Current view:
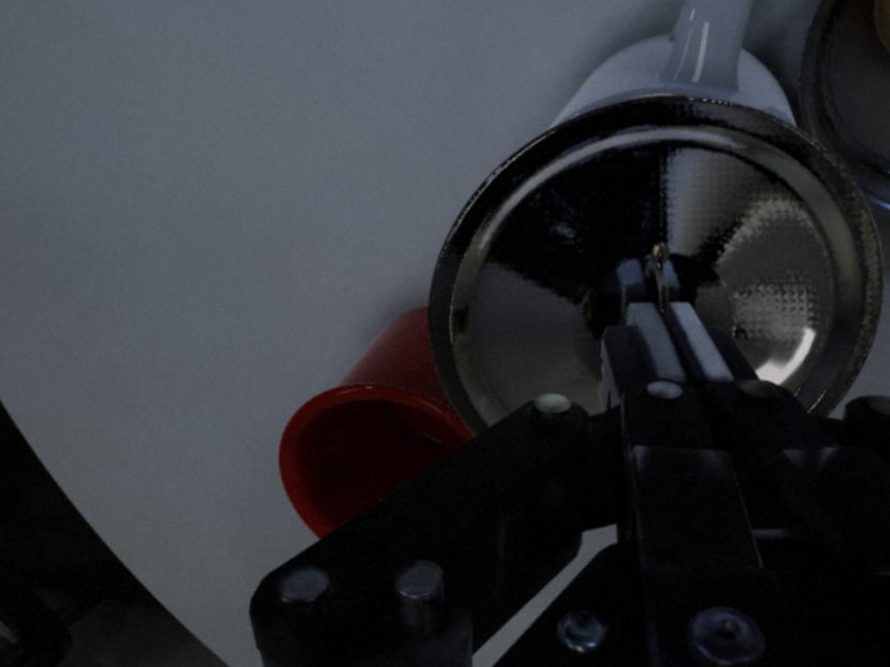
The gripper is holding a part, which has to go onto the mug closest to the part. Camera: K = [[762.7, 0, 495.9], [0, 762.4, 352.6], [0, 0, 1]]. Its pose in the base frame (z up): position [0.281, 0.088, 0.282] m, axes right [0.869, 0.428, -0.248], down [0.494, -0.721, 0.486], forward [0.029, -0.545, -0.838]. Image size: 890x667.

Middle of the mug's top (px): [653, 255]
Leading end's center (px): [651, 319]
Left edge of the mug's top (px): [498, 231]
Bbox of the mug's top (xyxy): [499, 90, 826, 391]
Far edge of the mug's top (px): [629, 388]
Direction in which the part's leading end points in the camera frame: [0.01, -0.50, 0.87]
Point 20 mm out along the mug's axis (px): [647, 287]
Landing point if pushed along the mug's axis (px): [659, 269]
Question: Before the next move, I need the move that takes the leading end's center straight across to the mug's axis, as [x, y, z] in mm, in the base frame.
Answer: [-3.4, 2.6, 0.0]
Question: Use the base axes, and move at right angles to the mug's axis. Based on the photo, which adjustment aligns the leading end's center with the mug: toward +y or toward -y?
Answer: +y
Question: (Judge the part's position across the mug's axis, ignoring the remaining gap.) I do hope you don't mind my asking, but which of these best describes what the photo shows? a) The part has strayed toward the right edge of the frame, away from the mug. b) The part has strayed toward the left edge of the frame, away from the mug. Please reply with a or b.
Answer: a
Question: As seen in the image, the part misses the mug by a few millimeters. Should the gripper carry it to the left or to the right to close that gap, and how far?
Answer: To the left, 2 mm
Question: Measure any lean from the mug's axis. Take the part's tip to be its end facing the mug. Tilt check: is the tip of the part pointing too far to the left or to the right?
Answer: left
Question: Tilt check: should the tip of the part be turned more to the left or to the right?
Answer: right
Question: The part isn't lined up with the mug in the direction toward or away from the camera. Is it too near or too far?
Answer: Too far
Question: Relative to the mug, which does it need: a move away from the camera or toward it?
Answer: toward
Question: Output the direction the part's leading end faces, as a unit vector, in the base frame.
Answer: [-0.21, -0.11, -0.97]
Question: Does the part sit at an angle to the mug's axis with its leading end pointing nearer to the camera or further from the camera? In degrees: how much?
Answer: Further, 1 deg
